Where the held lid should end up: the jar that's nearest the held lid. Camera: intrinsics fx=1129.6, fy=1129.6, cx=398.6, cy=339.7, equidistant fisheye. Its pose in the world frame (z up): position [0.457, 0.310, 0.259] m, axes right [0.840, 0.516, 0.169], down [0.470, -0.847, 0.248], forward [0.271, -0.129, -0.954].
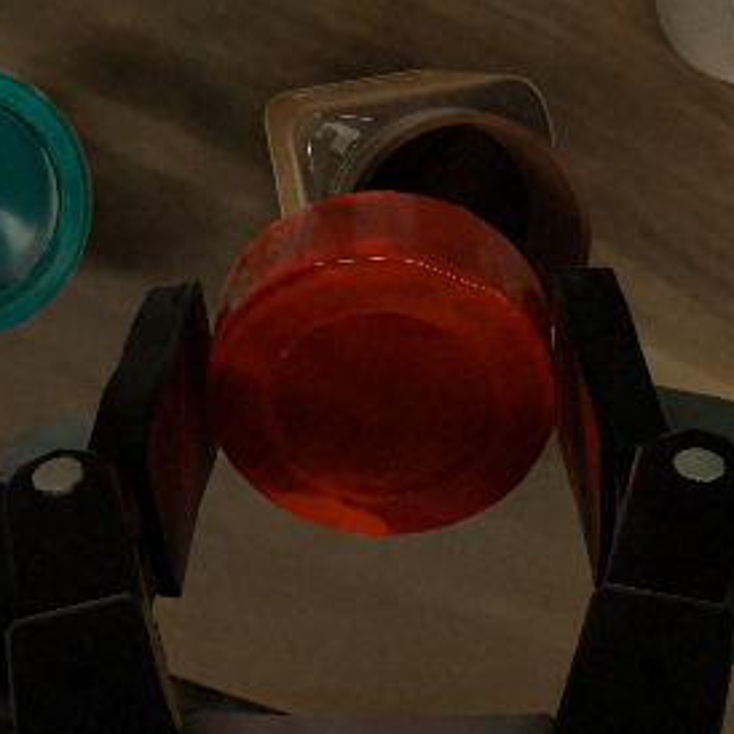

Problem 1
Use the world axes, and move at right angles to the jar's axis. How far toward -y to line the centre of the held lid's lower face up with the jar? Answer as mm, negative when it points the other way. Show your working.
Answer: Move to the right ≈ 14.8 mm, along [0.85, 0.52, 0.00]
Move toward the bottom of the picture ≈ -10.7 mm, along [0.52, -0.85, 0.00]
y: 14.8 × 0.52 + -10.7 × -0.85 = 16.8 mm
So: -16.8

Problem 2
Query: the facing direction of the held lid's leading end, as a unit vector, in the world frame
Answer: [-0.02, 0.36, -0.93]

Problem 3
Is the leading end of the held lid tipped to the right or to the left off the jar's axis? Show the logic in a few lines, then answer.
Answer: Leading end at (383, 340)
10 mm back along its center line: (381, 383)
If it were straight, that would be at (395, 360)
The difference has a component of 13.4 px to the left
At about 7.96 px/mm, that's 13.4 / 7.96 = 1.7 mm
Its rear end leans asin(1.7 / 10) = 10° that way, so its leading end points to the right
So: right

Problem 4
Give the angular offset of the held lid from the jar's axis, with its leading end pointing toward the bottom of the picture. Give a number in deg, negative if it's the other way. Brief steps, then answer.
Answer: Leading end at (383, 340)
10 mm back along its center line: (381, 383)
If it were straight, that would be at (395, 360)
The difference has a component of 24.3 px toward the bottom of the picture
At about 7.73 px/mm, that's 24.3 / 7.73 = 3.1 mm
Its rear end leans asin(3.1 / 10) = 18° that way, so its leading end points toward the top of the picture
So: -18

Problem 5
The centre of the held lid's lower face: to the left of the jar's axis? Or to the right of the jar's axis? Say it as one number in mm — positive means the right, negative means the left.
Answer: -14.8

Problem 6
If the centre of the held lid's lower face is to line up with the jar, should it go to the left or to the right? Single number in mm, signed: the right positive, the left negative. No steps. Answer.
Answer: 14.8

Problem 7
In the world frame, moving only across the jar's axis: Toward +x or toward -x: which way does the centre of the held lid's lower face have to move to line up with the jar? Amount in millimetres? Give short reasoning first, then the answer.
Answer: Move to the right ≈ 14.8 mm, along [0.85, 0.52, 0.00]
Move toward the bottom of the picture ≈ -10.7 mm, along [0.52, -0.85, 0.00]
x: 14.8 × 0.85 + -10.7 × 0.52 = 7.0 mm
So: +x, 7.0 mm

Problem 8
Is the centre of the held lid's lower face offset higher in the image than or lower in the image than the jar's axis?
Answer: lower
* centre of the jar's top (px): (470, 240)
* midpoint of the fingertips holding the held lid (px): (383, 329)
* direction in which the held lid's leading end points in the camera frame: [0.01, -0.54, 0.84]
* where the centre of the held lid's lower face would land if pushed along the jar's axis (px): (368, 317)
